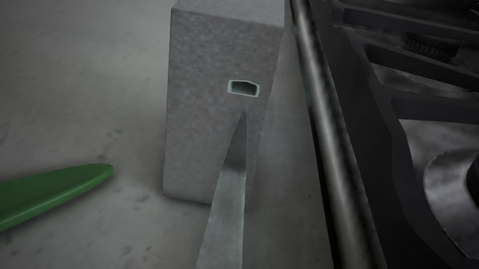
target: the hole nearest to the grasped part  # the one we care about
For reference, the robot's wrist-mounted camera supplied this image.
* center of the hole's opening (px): (243, 87)
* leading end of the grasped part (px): (245, 104)
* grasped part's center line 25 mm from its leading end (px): (237, 158)
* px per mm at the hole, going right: 3.0
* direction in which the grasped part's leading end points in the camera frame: [0.09, -0.57, 0.82]
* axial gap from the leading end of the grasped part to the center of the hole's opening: 0.0215 m
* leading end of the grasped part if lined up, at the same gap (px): (237, 120)
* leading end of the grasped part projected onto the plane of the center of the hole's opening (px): (251, 72)
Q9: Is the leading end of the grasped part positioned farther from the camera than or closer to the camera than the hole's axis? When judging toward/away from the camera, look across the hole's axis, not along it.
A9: closer
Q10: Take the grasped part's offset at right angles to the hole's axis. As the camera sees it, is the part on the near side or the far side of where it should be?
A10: the near side
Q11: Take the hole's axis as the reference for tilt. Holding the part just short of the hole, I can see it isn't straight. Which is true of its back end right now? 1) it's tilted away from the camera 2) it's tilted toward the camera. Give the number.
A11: 1
